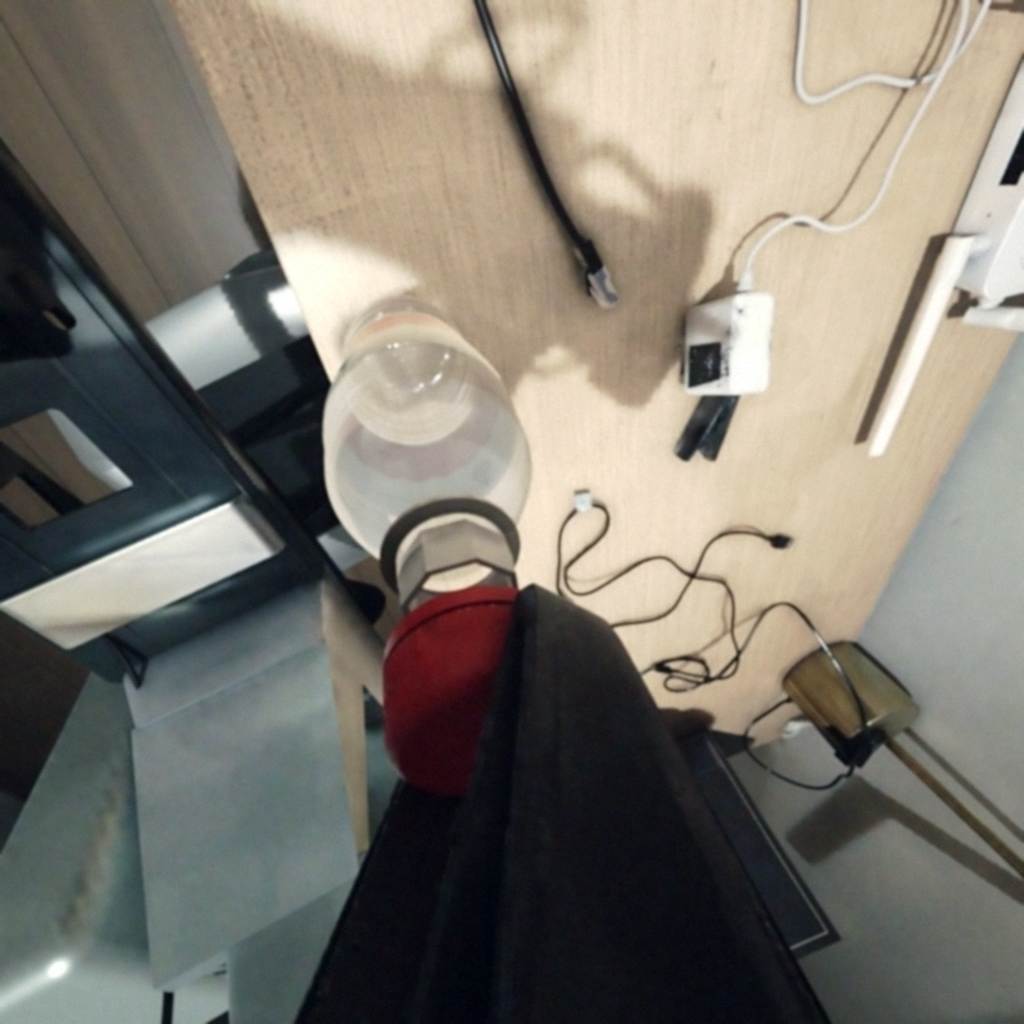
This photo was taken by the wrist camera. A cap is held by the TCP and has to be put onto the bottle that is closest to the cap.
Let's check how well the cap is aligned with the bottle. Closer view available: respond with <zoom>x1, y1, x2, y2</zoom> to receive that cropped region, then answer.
<zoom>360, 450, 660, 750</zoom>
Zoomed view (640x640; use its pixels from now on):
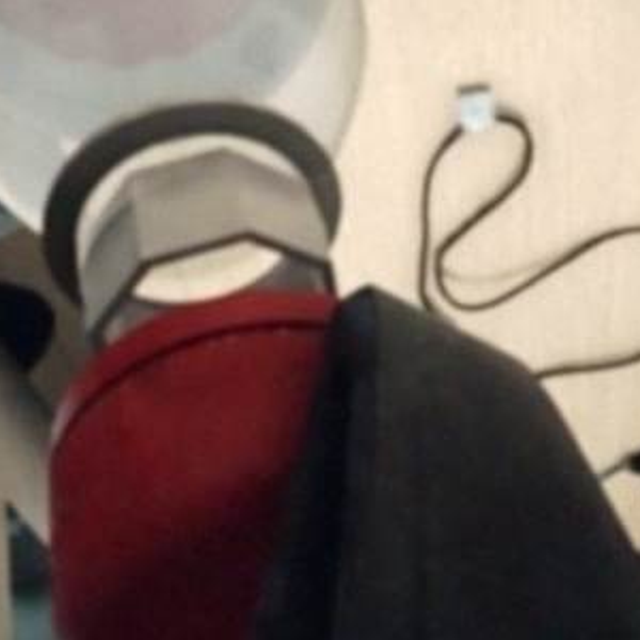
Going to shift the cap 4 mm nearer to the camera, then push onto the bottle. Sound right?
Not yet. That move goes the wrong way. Swing the cap's rear end 2° to the right and 2° further from the camera, pivoting on its leading end. Shift the cap 4 mm further from the camera. Then guide it straight on.
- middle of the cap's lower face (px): (246, 431)
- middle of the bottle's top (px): (223, 333)
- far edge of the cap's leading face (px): (272, 539)
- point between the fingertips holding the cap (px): (292, 486)
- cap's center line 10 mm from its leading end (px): (266, 540)
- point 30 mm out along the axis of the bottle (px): (297, 638)
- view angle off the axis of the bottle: 47°
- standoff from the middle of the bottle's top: 15 mm
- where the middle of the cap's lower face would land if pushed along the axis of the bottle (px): (216, 306)
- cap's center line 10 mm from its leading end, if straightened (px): (273, 541)
